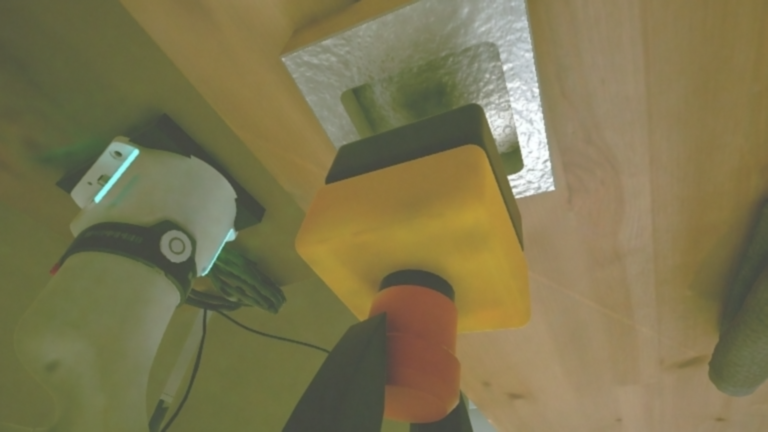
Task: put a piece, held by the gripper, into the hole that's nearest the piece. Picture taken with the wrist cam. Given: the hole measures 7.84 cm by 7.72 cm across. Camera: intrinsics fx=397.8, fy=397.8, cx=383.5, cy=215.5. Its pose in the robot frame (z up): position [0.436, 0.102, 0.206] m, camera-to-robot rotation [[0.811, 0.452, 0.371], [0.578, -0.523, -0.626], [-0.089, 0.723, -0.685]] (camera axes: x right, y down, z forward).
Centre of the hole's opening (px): [436, 134]
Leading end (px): [432, 181]
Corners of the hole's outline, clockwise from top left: [336, 93], [495, 36], [525, 171], [395, 202]
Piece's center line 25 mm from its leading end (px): [426, 216]
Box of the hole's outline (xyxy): [336, 36, 525, 202]
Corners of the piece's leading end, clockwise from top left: [338, 144], [480, 98], [521, 217], [399, 240]
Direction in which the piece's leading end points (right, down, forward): [0.19, -0.69, 0.69]
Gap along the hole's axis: 24.2 mm
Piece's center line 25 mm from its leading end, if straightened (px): [432, 218]
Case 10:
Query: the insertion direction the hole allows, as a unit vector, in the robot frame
[0.00, 0.00, -1.00]
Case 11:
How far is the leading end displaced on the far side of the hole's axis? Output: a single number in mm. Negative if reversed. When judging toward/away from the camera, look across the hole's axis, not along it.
+11.1
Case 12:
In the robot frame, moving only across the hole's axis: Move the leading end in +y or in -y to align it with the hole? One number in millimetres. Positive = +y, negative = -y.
+9.7
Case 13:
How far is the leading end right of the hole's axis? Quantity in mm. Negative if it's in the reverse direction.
-2.0
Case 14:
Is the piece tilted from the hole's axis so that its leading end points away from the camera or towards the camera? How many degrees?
2 deg away
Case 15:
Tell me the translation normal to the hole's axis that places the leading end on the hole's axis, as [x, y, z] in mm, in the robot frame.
[-5.7, 9.7, 0.0]
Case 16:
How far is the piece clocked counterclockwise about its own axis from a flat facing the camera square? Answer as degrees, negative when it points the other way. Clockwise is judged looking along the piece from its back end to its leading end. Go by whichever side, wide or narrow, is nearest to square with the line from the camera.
+29
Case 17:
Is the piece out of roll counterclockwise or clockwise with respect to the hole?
Counterclockwise
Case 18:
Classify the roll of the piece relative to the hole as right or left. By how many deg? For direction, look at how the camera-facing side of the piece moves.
4 deg left
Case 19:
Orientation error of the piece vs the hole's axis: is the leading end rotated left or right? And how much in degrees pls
6 deg right
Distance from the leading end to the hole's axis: 11.3 mm
